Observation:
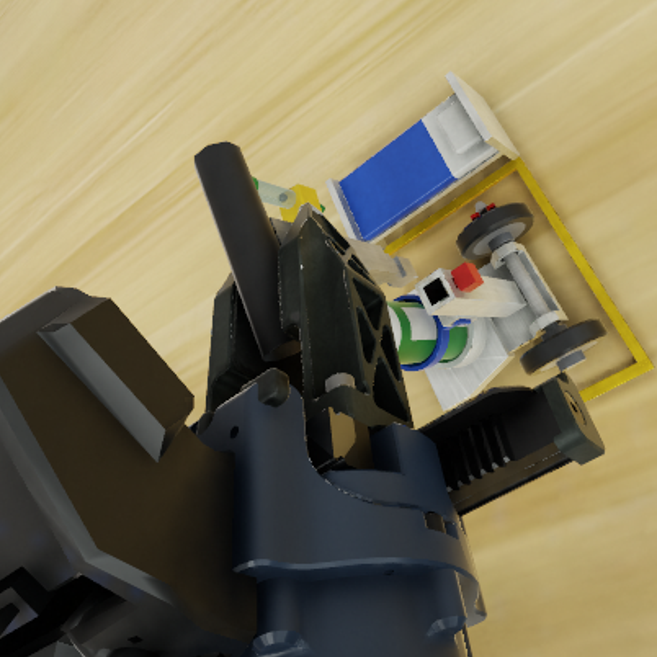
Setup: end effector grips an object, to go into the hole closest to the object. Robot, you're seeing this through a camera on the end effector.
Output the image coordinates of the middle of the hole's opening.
x=434, y=291
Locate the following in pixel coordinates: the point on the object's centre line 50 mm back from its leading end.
x=348, y=262
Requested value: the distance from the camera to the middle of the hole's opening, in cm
25.7 cm
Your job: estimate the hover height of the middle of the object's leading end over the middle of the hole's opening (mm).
17.3 mm
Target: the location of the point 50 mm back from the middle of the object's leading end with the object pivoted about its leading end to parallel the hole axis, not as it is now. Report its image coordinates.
x=337, y=263
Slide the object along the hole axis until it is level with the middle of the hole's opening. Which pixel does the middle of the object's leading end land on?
x=427, y=276
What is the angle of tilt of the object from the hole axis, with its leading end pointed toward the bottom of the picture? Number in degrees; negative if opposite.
+0.8
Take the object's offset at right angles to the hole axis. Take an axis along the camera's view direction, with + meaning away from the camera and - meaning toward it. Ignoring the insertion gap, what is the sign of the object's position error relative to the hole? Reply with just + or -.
+
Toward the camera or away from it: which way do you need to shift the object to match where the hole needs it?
Toward
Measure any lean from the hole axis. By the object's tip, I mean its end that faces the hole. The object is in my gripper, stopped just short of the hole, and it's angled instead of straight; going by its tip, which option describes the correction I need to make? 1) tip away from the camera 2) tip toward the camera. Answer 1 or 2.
2
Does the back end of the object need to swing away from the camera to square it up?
Yes
